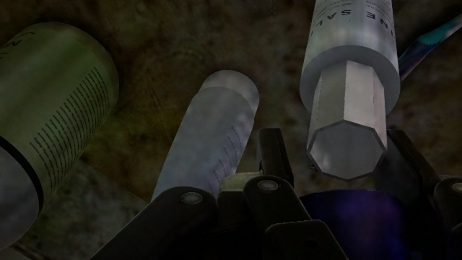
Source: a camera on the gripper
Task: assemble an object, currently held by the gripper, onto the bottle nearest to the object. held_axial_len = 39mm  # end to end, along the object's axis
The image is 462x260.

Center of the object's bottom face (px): [341, 211]
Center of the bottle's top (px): [346, 152]
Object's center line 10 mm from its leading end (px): [344, 245]
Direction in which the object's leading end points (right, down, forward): [0.02, -0.87, 0.48]
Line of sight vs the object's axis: 70 degrees
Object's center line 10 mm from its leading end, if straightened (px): [340, 237]
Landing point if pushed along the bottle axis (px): [342, 179]
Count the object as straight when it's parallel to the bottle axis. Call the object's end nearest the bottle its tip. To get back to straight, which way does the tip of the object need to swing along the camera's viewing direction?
Away from the camera
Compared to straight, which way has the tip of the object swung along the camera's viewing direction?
Toward the camera
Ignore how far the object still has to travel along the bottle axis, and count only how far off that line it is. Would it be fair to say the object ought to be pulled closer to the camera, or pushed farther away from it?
pulled
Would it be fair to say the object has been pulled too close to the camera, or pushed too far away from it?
pushed
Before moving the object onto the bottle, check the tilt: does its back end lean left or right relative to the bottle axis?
Right
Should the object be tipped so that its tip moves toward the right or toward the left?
Its tip should move toward the right.
